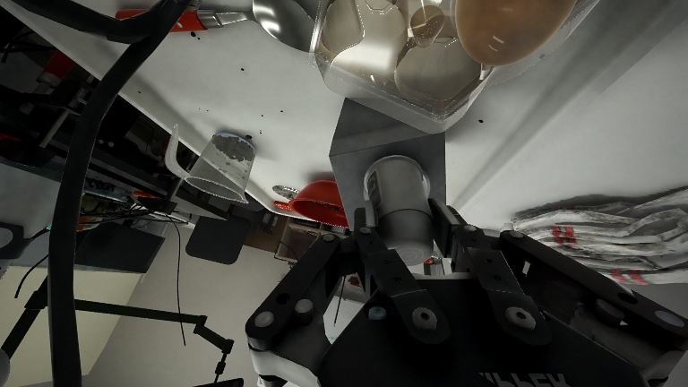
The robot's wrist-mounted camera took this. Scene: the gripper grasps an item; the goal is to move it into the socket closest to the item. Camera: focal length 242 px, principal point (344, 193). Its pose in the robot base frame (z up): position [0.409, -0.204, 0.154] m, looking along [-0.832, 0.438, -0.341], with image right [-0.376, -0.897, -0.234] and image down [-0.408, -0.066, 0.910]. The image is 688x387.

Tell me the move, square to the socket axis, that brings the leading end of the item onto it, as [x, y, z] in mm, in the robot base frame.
[-13.2, -2.3, 7.5]
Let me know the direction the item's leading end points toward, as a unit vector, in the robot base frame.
[-0.35, 0.36, -0.87]
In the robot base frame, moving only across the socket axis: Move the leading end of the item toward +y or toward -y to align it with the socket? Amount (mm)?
-y, 2.3 mm
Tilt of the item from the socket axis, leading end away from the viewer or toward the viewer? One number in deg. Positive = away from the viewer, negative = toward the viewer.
-10
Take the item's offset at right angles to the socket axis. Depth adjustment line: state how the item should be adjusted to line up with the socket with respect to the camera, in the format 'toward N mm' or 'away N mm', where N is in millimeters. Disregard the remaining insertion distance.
away 15.4 mm
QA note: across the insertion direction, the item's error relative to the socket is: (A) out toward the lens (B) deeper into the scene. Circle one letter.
A
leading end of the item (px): (392, 179)
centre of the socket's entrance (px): (396, 191)
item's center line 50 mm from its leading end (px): (403, 227)
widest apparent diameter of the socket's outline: 61 px
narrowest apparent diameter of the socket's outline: 51 px
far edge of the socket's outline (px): (402, 214)
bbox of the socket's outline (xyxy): [366, 164, 427, 215]
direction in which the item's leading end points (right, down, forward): [0.01, -0.67, 0.74]
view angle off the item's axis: 40°
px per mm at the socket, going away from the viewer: 1.0
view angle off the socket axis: 32°
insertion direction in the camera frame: [0.04, -0.52, 0.85]
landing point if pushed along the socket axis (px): (391, 176)
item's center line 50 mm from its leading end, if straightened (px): (403, 217)
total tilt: 11°
